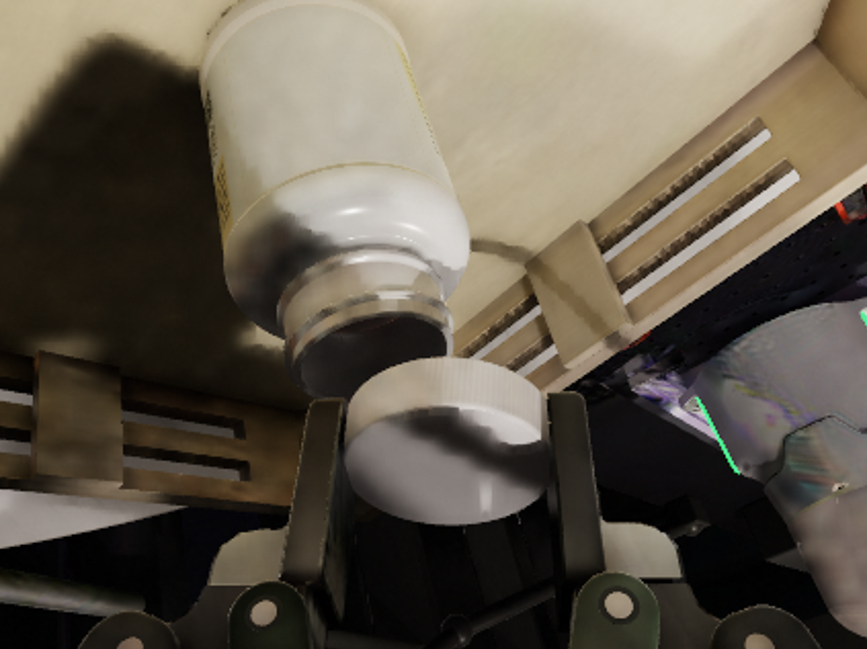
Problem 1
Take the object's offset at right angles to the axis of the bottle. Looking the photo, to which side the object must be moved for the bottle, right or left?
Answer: Left
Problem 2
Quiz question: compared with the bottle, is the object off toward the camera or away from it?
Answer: Toward it
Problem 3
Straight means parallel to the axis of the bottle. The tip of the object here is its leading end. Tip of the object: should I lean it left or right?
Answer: Left.
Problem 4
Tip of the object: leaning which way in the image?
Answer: Right
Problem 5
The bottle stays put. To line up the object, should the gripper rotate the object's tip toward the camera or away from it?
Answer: Rotate the tip 11° toward the camera.
